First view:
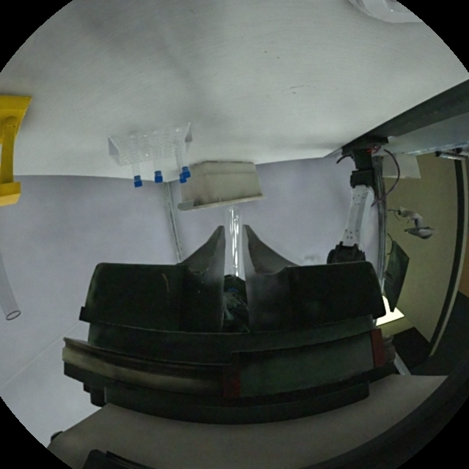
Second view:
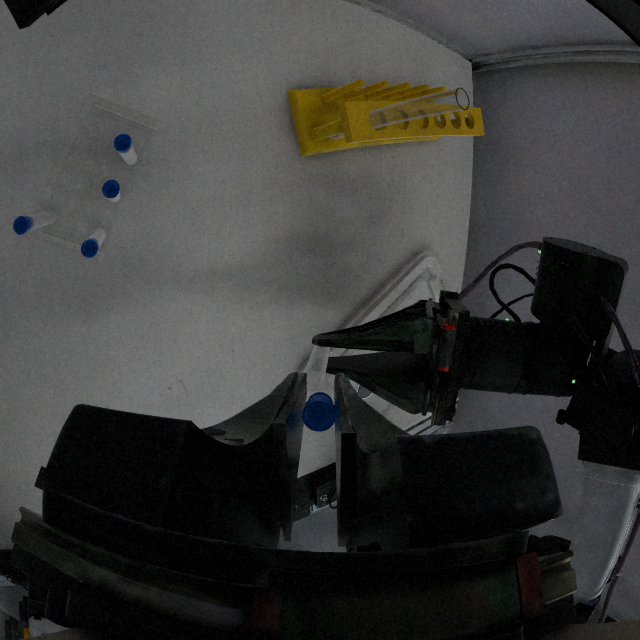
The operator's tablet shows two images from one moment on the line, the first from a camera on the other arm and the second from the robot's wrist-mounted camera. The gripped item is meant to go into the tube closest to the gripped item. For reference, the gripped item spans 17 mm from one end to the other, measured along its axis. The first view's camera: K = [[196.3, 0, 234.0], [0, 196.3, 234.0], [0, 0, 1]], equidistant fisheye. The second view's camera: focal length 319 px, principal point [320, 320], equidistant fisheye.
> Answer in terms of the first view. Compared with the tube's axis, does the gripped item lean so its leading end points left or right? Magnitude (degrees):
Unclear from this view: somewhere between 3.0° right and 33.0° right. A closer look or another angle would help.

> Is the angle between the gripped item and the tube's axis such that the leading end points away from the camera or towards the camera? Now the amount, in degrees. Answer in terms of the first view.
Unclear from this view: probably between 23.0° towards and 7.0° away. A closer look or another angle would help.

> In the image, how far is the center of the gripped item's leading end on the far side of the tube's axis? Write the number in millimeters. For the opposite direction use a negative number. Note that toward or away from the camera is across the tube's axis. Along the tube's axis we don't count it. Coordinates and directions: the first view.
-6.5
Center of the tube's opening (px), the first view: [235, 271]
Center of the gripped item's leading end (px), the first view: [233, 292]
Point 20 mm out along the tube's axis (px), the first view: [235, 281]
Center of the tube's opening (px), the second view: [312, 381]
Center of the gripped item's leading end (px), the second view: [320, 402]
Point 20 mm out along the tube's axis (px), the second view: [308, 397]
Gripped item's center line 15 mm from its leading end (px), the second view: [318, 415]
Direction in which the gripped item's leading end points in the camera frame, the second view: [0.04, -0.06, 1.00]
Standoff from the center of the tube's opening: 31.3 mm
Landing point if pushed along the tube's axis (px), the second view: [325, 376]
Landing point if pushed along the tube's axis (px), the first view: [232, 277]
